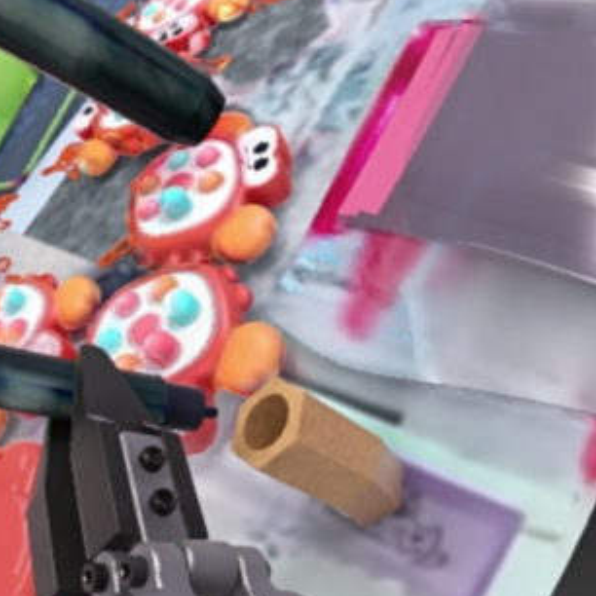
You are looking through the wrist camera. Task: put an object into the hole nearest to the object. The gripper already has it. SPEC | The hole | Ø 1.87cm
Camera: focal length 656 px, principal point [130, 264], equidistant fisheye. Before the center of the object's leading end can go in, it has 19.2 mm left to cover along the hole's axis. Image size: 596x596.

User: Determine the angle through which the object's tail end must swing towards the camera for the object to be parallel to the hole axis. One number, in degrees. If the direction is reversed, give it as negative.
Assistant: -2

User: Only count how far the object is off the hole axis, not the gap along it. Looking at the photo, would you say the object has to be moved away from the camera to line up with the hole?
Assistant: Yes

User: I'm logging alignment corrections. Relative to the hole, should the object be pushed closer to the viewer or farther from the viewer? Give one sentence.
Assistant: It should be pushed farther from the viewer.

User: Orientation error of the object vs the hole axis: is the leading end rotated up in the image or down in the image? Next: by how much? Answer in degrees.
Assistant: 16° up

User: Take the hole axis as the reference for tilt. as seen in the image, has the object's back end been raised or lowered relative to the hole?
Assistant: it's been lowered.
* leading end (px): [217, 413]
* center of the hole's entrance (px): [265, 421]
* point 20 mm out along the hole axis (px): [218, 395]
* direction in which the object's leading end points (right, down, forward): [0.87, 0.24, 0.44]
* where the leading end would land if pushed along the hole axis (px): [263, 437]
